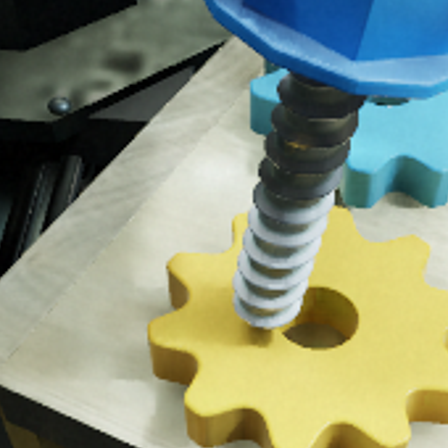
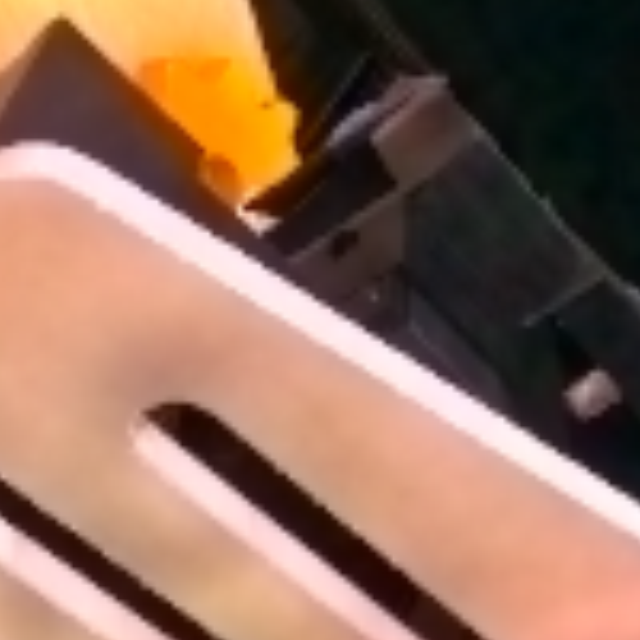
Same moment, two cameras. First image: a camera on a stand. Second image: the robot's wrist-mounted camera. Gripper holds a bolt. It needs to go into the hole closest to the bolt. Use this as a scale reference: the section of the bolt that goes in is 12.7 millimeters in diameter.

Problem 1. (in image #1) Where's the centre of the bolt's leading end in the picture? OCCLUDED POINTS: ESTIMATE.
(263, 306)
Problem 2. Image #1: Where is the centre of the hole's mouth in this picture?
(317, 317)
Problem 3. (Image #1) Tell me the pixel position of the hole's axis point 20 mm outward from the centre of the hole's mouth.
(326, 223)
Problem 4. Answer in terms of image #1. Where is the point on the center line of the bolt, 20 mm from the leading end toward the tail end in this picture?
(291, 203)
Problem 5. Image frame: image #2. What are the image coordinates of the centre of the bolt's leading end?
(260, 211)
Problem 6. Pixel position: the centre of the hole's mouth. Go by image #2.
(215, 189)
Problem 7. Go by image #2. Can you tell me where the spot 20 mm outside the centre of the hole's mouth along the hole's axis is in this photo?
(284, 189)
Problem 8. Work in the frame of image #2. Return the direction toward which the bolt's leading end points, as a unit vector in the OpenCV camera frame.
[-0.62, 0.10, 0.78]
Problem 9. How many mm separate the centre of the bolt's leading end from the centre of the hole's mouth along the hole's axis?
4.1 mm
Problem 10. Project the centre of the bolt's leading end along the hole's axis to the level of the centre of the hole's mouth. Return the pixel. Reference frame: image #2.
(246, 210)
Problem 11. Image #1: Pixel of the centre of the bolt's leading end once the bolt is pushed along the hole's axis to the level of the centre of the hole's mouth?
(263, 324)
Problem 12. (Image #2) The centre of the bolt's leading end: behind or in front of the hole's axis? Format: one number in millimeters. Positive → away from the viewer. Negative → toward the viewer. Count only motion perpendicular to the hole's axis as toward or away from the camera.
7.9
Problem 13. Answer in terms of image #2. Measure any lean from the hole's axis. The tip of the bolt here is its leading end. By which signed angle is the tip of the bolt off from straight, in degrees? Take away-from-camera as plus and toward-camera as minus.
+11°
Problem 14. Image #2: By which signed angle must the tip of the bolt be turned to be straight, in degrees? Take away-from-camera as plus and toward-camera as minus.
-11°
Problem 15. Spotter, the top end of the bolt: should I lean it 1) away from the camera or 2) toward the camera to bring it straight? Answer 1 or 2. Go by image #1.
2
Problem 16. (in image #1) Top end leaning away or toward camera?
away
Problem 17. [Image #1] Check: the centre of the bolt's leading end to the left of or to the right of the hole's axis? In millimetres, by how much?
8.7 mm left
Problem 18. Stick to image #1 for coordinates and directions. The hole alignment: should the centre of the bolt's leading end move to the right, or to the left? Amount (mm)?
8.7 mm right
